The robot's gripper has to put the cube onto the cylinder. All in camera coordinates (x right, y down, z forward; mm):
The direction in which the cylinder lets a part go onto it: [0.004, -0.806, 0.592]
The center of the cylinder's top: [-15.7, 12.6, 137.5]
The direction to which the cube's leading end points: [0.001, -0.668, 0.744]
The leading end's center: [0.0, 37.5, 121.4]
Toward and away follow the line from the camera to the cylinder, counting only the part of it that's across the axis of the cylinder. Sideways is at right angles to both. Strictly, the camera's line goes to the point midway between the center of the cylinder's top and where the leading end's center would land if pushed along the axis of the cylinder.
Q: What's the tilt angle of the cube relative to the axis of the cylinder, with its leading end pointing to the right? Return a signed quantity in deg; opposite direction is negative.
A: 1
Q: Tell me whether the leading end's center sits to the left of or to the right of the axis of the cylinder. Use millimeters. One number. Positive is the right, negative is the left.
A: 15.8
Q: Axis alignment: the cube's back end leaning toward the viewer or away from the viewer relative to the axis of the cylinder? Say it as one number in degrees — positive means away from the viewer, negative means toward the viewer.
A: -12
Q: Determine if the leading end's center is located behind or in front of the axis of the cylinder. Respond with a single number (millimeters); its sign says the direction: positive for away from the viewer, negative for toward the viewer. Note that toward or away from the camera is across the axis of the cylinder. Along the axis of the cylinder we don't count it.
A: 0.7
